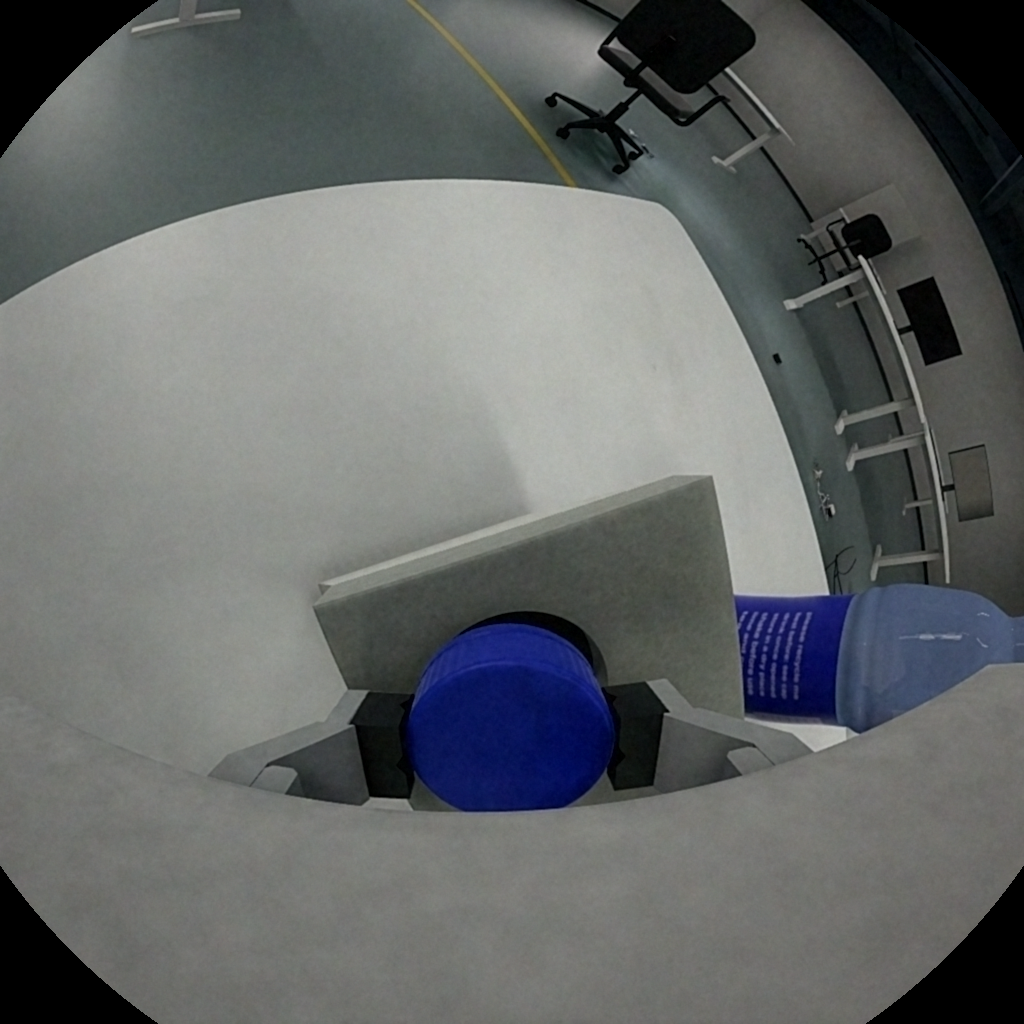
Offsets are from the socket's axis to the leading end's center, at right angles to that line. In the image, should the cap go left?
No
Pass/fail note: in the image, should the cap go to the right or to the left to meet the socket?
To the right
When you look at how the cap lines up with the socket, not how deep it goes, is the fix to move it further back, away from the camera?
Yes
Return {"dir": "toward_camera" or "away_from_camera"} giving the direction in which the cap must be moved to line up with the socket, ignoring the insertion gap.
{"dir": "away_from_camera"}
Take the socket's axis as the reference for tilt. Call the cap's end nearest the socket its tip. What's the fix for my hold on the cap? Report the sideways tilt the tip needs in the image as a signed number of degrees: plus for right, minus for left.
-8°
